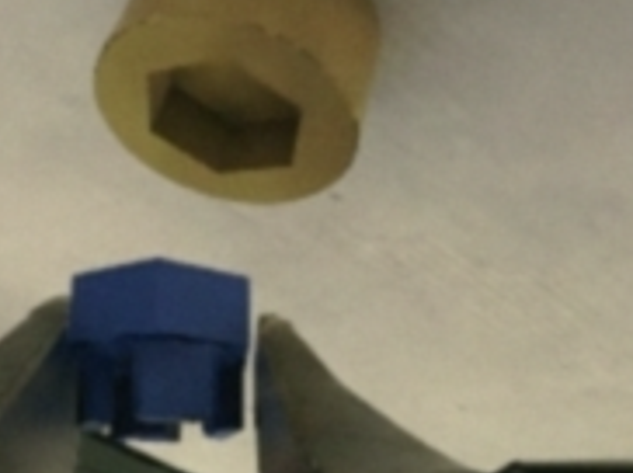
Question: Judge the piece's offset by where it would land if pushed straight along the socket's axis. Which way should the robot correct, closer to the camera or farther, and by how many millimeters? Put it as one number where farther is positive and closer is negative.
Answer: -2 mm

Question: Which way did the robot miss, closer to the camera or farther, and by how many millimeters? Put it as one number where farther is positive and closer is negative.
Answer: +2 mm

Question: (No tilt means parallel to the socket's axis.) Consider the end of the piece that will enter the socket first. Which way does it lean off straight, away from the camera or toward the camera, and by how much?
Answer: Toward the camera, 7°

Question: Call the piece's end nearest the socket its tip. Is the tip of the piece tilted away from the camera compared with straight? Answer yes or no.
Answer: no

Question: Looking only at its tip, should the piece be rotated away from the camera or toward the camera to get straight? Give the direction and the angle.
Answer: Away from the camera, 7°

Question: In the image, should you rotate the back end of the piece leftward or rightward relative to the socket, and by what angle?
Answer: Leftward, 17°

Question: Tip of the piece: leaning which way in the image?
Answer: Left

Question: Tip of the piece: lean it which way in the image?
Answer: Right
